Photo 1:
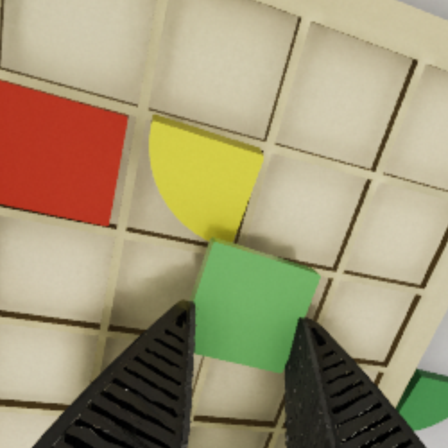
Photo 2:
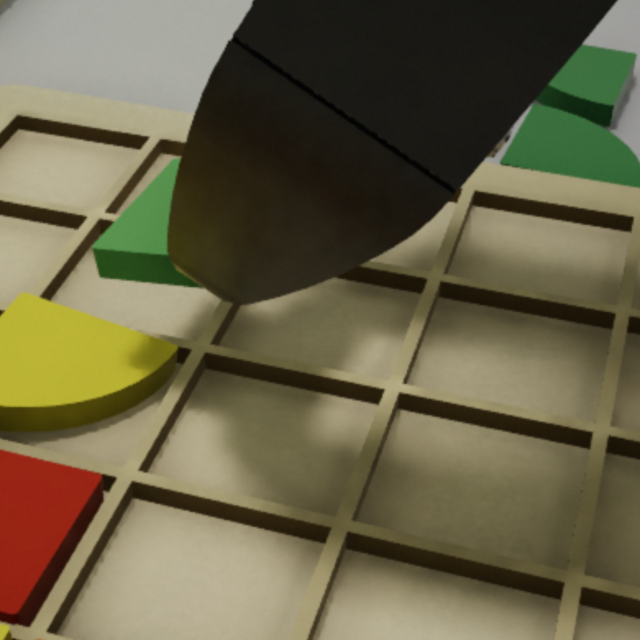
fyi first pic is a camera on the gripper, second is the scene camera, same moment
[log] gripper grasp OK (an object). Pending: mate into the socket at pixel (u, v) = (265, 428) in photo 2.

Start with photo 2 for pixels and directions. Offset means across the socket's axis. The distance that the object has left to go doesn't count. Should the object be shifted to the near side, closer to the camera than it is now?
Yes

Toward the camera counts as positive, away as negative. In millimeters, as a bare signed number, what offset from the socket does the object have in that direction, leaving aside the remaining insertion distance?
-18.1

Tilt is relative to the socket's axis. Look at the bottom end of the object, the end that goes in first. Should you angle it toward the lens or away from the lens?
away

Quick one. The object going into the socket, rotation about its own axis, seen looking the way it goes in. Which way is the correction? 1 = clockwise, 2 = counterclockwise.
2

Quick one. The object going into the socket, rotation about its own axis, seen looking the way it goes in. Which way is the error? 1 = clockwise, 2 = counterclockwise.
1

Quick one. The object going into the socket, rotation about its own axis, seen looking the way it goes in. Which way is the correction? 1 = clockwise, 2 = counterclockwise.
2

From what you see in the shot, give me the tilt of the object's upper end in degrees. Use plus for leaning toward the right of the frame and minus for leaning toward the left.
-10°

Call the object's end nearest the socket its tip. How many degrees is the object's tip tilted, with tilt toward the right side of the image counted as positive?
10°

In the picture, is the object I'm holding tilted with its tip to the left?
No

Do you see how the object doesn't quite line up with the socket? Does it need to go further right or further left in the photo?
It needs to go further right.

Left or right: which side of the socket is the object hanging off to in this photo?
left

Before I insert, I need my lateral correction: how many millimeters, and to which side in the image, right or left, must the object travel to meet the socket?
6.6 mm, right
